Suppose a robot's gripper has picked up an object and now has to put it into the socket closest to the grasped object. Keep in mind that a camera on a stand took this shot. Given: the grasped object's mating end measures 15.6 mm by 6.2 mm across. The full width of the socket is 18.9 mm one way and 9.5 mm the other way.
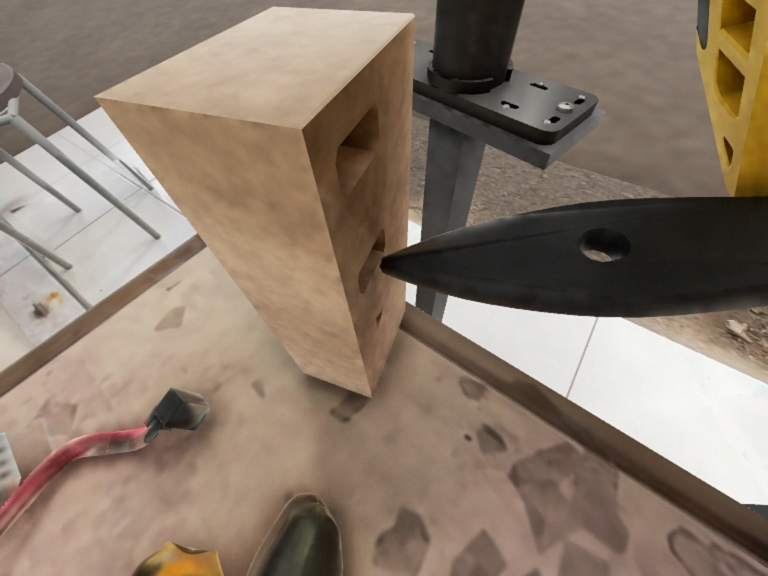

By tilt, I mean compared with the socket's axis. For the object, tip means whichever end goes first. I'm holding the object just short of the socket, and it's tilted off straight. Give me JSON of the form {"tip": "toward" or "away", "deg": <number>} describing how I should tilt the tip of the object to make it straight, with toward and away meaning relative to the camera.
{"tip": "toward", "deg": 3}

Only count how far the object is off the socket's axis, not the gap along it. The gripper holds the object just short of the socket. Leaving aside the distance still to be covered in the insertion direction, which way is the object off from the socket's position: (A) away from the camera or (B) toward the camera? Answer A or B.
A

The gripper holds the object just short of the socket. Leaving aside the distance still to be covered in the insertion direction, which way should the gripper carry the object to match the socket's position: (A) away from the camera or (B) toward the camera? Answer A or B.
B

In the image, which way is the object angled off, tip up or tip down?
Tip down

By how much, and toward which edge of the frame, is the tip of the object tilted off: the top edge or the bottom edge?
16° toward the bottom edge

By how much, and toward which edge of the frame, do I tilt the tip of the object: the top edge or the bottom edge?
16° toward the top edge
